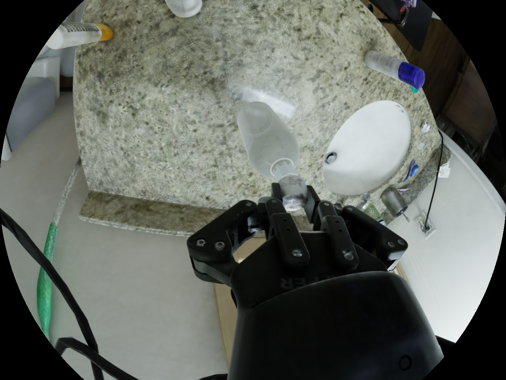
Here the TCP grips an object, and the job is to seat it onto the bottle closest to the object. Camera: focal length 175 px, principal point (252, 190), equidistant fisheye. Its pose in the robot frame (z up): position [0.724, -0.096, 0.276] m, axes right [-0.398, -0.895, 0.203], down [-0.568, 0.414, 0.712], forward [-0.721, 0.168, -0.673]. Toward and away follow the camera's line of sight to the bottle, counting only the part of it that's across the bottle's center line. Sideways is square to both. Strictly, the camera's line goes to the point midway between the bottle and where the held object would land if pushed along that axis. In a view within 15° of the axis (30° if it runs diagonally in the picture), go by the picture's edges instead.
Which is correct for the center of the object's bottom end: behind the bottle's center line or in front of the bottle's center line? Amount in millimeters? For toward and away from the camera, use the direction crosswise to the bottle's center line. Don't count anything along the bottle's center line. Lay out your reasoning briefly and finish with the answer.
Leading end at (291, 185), bottle at (288, 181)
Gap along the axis ≈ 8.1 mm
Pushed straight on, it lands at (288, 179)
Its miss has a component of 1.7 px toward the viewer
Scale that way ≈ 0.64 px/mm
Offset = 1.7 / 0.64 = 2.7 mm
=> in front, 2.7 mm
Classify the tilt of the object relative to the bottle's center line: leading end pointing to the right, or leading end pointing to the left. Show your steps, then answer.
Leading end at (291, 185)
20 mm back along its center line: (293, 202)
If it were straight, that would be at (299, 200)
The difference has a component of 6.3 px to the left
At about 1.09 px/mm, that's 6.3 / 1.09 = 5.8 mm
Its rear end leans asin(5.8 / 20) = 17° that way, so its leading end points to the right
=> right
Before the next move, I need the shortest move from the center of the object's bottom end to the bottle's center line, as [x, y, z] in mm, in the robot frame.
[-2.7, 0.9, 0.0]
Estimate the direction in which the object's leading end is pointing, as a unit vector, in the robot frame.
[-0.01, -0.29, -0.96]
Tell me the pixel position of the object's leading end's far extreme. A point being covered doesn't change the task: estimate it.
(295, 193)
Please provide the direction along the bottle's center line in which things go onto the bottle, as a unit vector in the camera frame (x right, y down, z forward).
[-0.20, -0.71, 0.67]
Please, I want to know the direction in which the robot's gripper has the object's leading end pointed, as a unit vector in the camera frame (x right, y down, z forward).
[0.07, -0.80, 0.60]
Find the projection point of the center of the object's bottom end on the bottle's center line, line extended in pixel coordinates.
(291, 186)
